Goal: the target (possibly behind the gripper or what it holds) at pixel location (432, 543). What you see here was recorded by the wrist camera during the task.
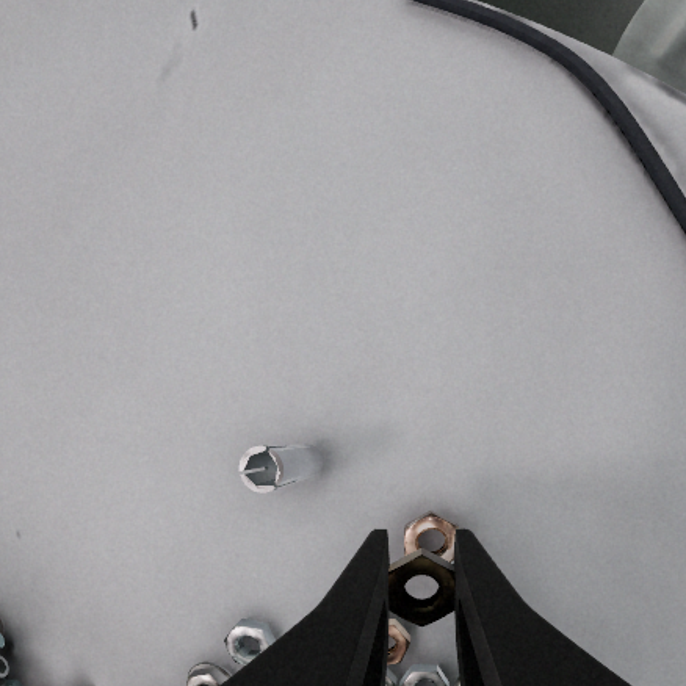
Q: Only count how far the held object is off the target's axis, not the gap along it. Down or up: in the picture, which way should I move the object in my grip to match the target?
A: up

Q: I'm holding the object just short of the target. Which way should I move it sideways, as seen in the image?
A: Right.
